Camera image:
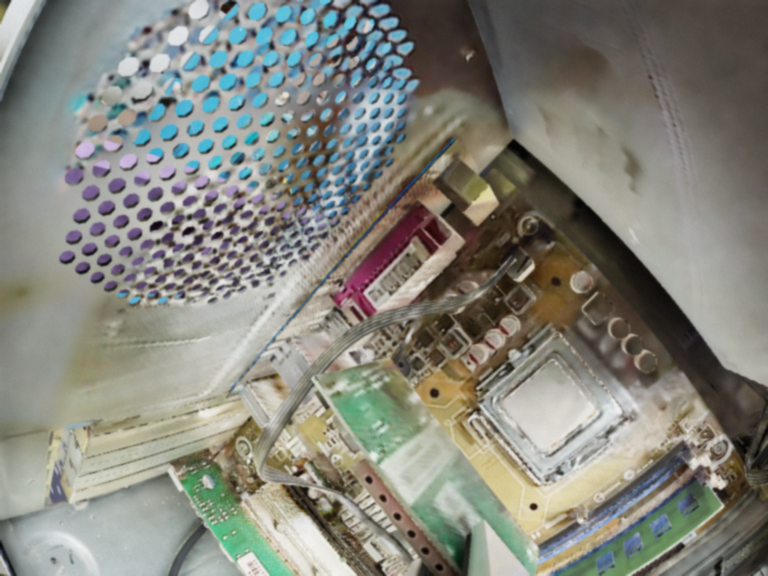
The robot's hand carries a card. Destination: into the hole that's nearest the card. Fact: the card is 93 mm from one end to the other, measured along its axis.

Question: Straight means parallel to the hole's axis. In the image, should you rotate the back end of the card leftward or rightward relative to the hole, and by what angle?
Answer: Rightward, 3°
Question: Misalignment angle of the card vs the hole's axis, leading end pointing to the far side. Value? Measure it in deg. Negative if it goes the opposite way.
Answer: 0
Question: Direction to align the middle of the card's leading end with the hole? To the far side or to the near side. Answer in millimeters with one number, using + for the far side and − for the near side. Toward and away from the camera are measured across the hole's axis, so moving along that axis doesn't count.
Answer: -16.5
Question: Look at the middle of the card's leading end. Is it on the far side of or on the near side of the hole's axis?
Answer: far side
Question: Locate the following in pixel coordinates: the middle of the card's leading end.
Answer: (348, 373)
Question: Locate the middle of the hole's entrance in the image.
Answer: (197, 239)
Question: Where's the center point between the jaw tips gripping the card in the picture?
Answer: (470, 571)
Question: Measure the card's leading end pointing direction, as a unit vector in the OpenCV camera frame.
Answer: [-0.58, -0.75, 0.32]
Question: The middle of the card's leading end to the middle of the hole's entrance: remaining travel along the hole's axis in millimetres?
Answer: 62.6 mm
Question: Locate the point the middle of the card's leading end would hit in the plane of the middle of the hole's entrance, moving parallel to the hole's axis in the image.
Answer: (249, 238)
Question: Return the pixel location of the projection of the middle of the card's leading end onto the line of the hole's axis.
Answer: (298, 396)
